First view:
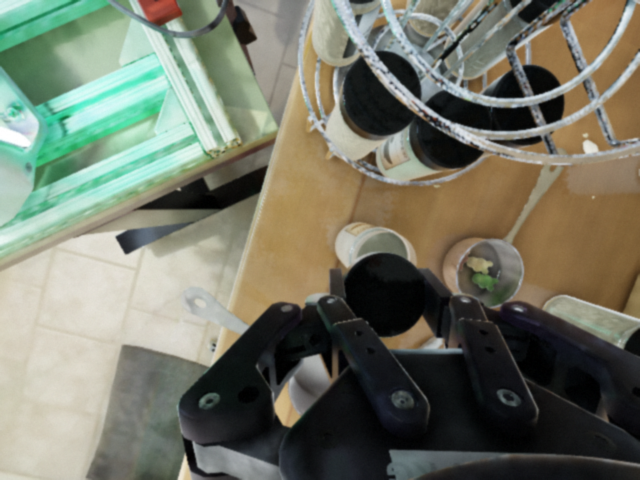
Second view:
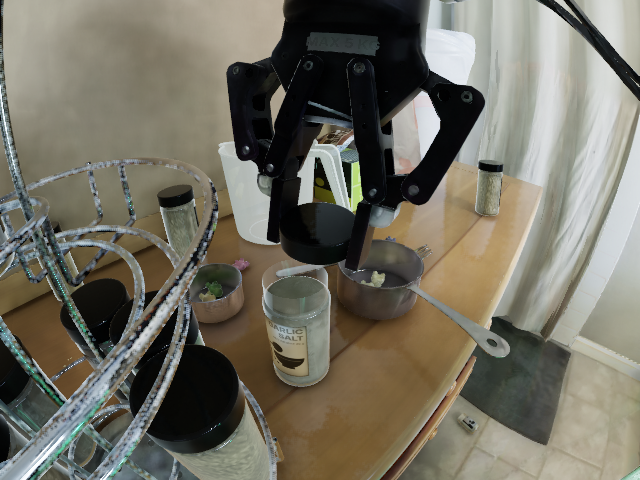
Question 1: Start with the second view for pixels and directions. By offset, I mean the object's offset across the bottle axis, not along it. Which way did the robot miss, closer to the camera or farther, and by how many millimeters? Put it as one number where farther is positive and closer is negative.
+4.3 mm

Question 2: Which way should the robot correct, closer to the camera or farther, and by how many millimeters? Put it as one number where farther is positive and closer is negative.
-4.3 mm

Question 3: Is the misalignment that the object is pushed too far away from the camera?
Yes

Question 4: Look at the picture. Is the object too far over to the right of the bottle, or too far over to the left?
right

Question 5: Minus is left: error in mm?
15.2 mm

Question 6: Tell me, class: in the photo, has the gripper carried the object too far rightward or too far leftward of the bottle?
It has carried it too far rightward.

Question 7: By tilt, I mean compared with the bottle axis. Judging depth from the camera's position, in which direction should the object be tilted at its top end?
Away from the camera's position
